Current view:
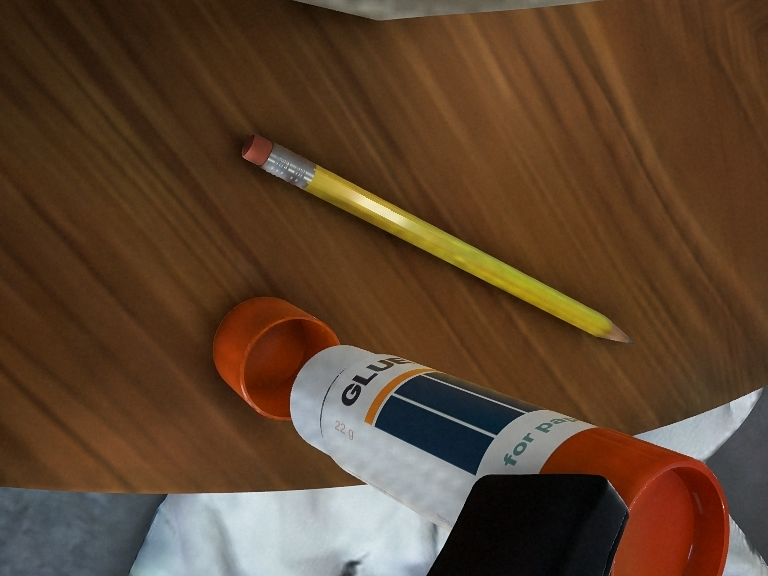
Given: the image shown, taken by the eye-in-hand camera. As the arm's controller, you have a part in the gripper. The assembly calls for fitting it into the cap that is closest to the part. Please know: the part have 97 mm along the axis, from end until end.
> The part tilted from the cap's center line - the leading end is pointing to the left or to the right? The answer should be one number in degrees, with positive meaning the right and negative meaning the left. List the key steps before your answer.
Leading end at (332,394)
50 mm back along its center line: (464,449)
If it were straight, that would be at (447,477)
The difference has a component of 18.0 px to the right
At about 4.73 px/mm, that's 18.0 / 4.73 = 3.8 mm
Its rear end leans asin(3.8 / 50) = 4° that way, so its leading end points to the left
Answer: -4
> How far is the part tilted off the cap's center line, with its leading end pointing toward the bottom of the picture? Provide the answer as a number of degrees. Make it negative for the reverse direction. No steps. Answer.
+5
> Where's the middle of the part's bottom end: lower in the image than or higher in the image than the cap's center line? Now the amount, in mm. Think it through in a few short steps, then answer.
Leading end at (332,394), cap at (292,368)
Gap along the axis ≈ 19.6 mm
Pushed straight in, it lands at (299,371)
Its miss has a component of 4.2 px toward the bottom of the picture
Scale that way ≈ 3.82 px/mm
Offset = 4.2 / 3.82 = 1.1 mm
Answer: Lower, 1.1 mm
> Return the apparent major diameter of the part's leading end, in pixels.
98 px
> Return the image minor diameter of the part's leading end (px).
83 px
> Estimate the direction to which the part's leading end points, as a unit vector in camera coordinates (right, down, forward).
[-0.54, -0.10, 0.84]
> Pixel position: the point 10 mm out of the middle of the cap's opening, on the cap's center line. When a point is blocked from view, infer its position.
(308,379)
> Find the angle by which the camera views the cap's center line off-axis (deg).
28°
